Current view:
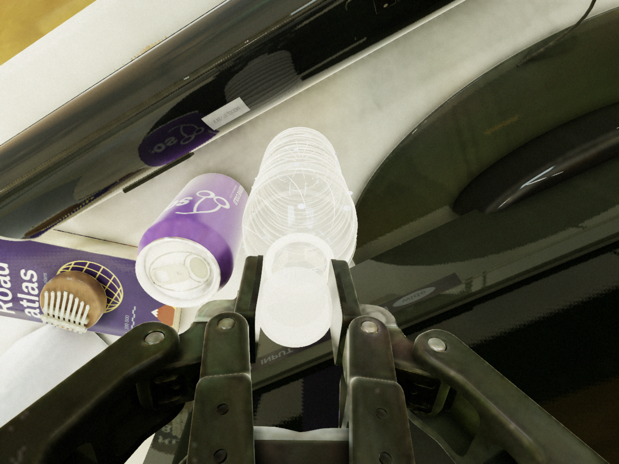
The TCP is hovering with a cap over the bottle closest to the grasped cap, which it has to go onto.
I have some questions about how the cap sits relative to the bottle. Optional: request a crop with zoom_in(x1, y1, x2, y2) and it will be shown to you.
zoom_in(240, 230, 360, 350)
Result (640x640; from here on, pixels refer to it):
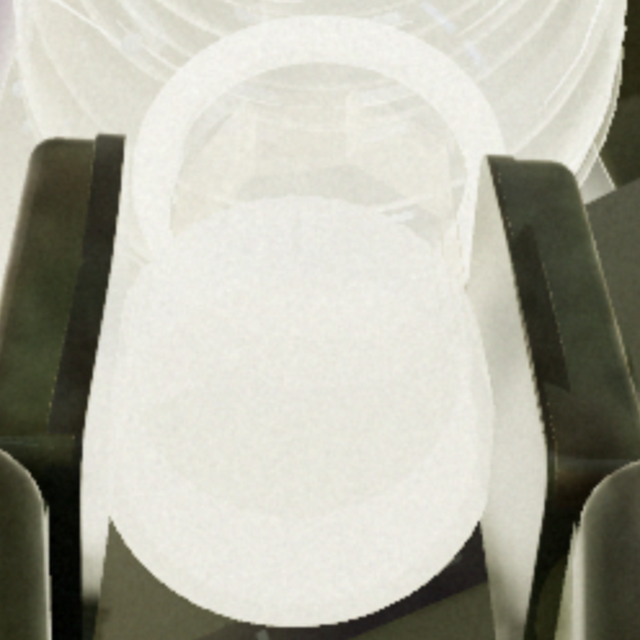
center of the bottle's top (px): (321, 274)
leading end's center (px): (296, 369)
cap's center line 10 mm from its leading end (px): (297, 432)
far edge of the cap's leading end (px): (295, 537)
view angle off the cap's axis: 26°
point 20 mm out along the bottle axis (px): (321, 443)
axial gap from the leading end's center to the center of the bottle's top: 5.6 mm
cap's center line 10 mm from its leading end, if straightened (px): (294, 456)
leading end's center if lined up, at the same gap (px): (321, 317)
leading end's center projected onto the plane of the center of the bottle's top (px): (297, 325)
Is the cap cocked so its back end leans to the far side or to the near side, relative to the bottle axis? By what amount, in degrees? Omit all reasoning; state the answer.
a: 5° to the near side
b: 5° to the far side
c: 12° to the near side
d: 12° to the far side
c
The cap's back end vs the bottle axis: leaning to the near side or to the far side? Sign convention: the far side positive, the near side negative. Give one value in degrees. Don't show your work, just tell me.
-12
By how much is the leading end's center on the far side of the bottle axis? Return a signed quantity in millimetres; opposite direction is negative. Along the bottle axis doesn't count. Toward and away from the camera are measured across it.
5.0
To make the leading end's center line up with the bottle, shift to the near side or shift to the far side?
near side
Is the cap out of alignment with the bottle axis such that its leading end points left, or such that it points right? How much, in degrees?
1° left
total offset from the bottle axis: 5.3 mm
